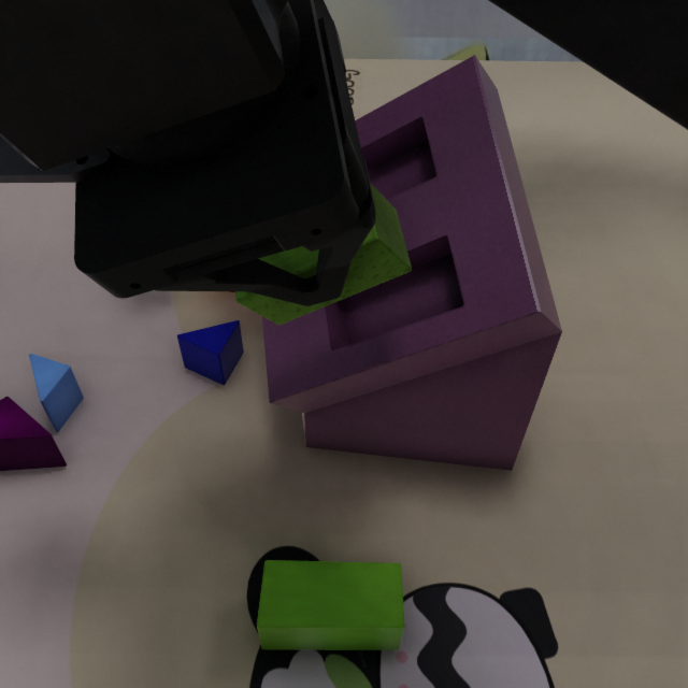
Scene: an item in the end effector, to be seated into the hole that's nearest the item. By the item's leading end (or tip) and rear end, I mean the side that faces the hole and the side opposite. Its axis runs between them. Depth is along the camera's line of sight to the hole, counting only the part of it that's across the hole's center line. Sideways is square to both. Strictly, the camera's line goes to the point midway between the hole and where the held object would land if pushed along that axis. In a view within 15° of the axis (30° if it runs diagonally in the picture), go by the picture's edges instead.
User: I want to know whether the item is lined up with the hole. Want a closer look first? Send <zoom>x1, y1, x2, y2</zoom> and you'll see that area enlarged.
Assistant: <zoom>180, 150, 540, 510</zoom>
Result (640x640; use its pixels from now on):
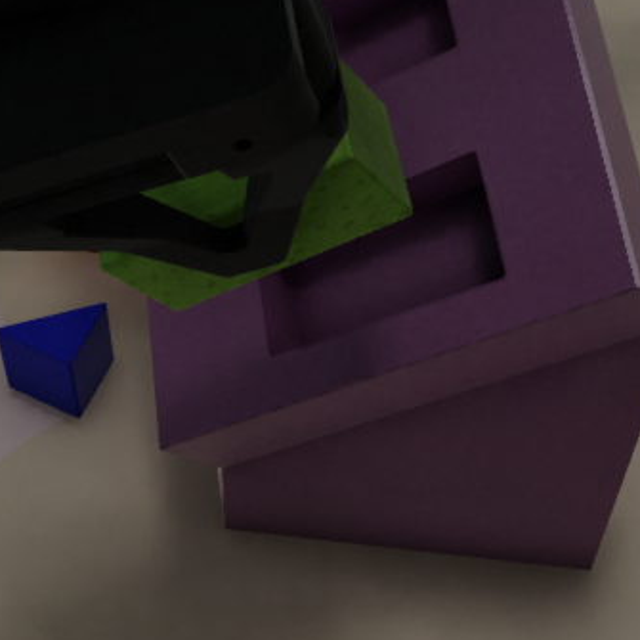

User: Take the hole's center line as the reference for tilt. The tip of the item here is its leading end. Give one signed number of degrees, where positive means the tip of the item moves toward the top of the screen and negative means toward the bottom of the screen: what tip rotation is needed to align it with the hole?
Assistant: 3.6

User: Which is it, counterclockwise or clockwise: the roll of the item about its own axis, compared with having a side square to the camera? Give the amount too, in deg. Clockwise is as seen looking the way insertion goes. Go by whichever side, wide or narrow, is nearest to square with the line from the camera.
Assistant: 35.7 degrees clockwise

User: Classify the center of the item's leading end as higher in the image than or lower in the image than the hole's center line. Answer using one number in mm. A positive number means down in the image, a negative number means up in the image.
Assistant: 2.2

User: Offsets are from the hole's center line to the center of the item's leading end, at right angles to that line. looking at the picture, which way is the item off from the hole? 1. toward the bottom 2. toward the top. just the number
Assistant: 1

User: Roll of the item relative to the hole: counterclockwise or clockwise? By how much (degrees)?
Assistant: 3.3 degrees counterclockwise

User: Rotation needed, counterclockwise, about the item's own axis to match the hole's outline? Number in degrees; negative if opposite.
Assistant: -3.3

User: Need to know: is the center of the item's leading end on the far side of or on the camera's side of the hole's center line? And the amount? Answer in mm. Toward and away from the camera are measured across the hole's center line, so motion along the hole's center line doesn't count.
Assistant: 1.9 mm to the camera's side

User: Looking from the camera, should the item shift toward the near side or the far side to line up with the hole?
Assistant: Far side
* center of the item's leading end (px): [279, 213]
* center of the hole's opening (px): [370, 259]
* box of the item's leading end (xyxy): [161, 103, 415, 318]
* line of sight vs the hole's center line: 35.7 degrees
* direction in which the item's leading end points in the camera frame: [0.50, 0.30, 0.81]
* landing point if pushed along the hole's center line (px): [370, 269]
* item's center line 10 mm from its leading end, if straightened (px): [253, 197]
